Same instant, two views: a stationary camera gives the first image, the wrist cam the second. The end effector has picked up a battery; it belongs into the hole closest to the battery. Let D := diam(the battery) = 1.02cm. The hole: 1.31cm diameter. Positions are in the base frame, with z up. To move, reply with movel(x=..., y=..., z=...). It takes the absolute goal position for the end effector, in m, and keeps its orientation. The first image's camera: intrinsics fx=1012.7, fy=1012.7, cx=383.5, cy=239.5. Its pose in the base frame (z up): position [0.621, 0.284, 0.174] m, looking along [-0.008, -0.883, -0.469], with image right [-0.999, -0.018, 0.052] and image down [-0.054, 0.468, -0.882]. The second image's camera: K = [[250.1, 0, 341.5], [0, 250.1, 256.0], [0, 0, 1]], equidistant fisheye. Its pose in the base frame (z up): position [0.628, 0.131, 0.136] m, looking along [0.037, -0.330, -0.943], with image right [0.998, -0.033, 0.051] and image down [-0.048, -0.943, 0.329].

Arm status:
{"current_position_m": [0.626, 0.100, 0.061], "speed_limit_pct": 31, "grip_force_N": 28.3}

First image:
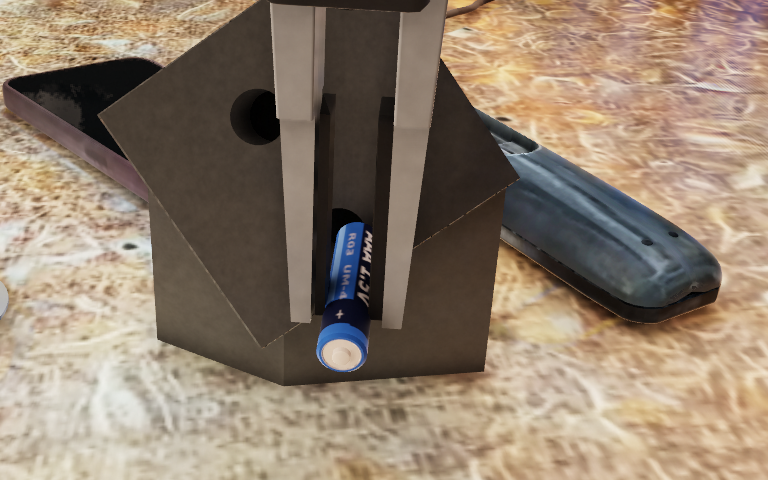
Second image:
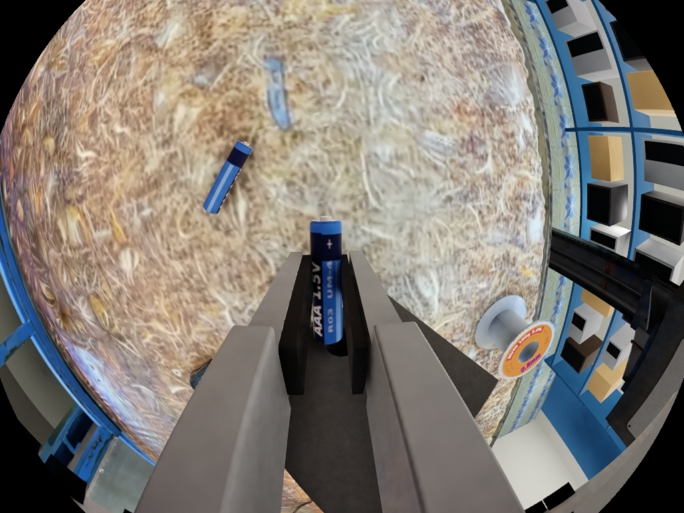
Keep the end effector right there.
movel(x=0.626, y=0.100, z=0.061)
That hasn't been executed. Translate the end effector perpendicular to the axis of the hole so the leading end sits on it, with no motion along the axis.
movel(x=0.631, y=0.100, z=0.061)
